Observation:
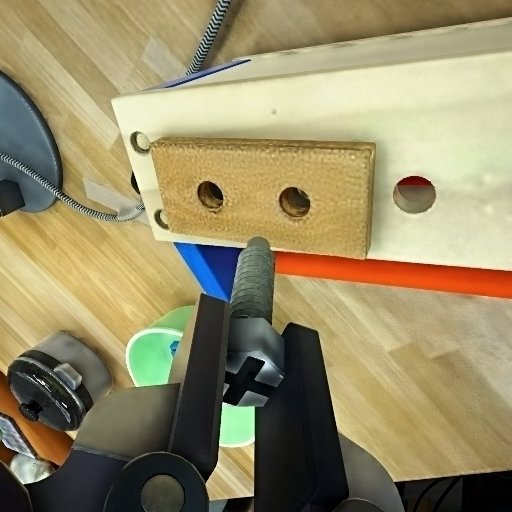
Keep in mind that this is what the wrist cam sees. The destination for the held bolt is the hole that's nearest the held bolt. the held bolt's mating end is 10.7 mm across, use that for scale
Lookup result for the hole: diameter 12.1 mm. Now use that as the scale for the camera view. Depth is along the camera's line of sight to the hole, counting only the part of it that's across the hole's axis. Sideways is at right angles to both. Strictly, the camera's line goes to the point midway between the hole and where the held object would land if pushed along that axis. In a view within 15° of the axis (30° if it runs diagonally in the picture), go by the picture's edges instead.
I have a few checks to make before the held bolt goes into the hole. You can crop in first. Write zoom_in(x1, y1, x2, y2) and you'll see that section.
zoom_in(130, 160, 330, 360)
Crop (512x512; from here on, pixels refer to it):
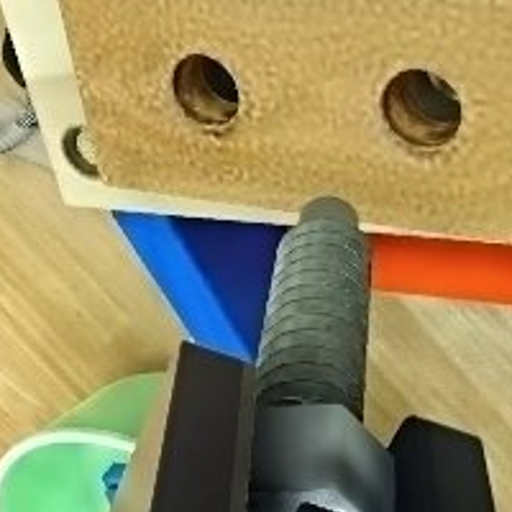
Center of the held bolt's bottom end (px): [329, 219]
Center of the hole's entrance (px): [420, 110]
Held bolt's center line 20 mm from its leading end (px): [316, 324]
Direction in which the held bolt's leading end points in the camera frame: [0.07, -0.57, 0.82]
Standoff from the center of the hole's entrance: 33 mm
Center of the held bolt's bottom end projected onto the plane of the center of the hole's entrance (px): [423, 108]
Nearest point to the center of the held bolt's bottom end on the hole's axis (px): [326, 221]
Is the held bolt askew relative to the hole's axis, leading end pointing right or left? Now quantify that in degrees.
18° left
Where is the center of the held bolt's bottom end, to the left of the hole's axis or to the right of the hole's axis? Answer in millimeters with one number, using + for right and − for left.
0
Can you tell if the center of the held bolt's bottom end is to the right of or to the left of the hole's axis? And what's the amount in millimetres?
0 mm
